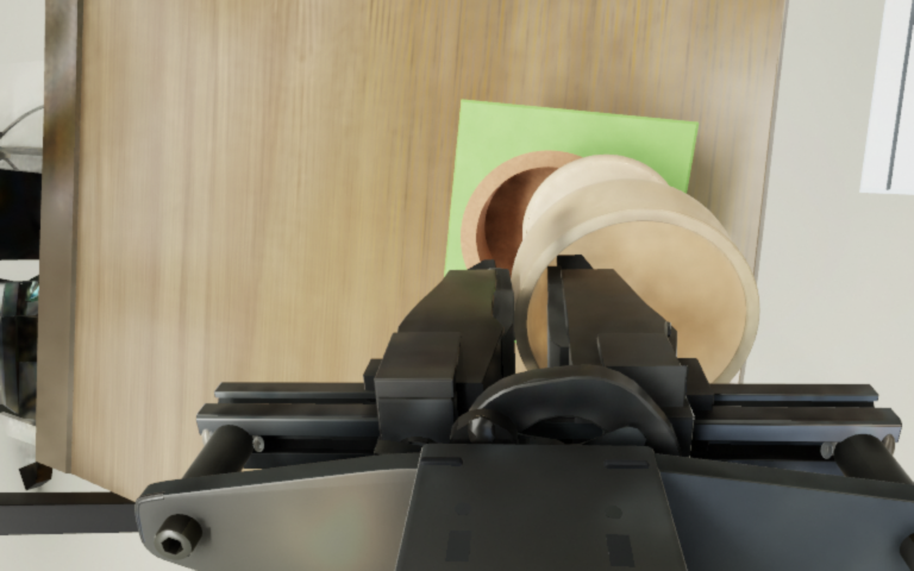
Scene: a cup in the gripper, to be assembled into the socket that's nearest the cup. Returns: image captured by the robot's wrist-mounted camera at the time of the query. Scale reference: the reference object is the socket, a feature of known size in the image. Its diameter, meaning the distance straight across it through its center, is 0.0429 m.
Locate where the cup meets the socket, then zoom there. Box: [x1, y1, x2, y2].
[430, 10, 790, 370]
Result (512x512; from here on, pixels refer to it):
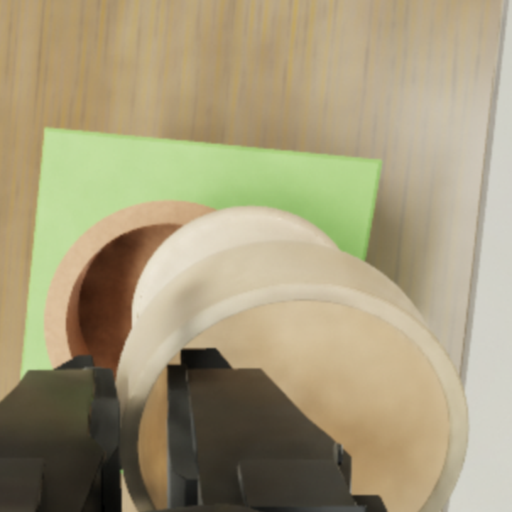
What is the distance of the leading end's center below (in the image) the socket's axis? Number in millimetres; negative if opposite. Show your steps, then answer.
Leading end at [242, 314], socket at [165, 325]
Gap along the axis ≈ 21.0 mm
Pushed straight in, it lands at [235, 302]
Its miss has a component of 23.9 px up in the image
Scale that way ≈ 4.68 px/mm
Offset = 23.9 / 4.68 = 5.1 mm
Answer: -5.1
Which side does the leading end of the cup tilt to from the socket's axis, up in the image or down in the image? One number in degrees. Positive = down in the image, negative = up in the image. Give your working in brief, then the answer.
Leading end at [242, 314]
20 mm back along its center line: [256, 352]
If it were straight, that would be at [250, 329]
The difference has a component of 23.3 px down in the image
At about 5.82 px/mm, that's 23.3 / 5.82 = 4.0 mm
Its back end leans asin(4.0 / 20) = 12° that way, so its leading end points up in the image
Answer: -12
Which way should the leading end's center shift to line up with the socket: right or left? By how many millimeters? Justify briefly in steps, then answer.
Leading end at [242, 314], socket at [165, 325]
Gap along the axis ≈ 21.0 mm
Pushed straight in, it lands at [235, 302]
Its miss has a component of 69.3 px right
Scale that way ≈ 4.76 px/mm
Offset = 69.3 / 4.76 = 14.6 mm
Answer: 14.6 mm left
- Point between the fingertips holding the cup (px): [142, 414]
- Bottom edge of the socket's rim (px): [162, 422]
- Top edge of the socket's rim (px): [168, 223]
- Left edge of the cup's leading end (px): [131, 314]
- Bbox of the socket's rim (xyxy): [66, 223, 267, 422]
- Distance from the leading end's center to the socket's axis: 15.4 mm
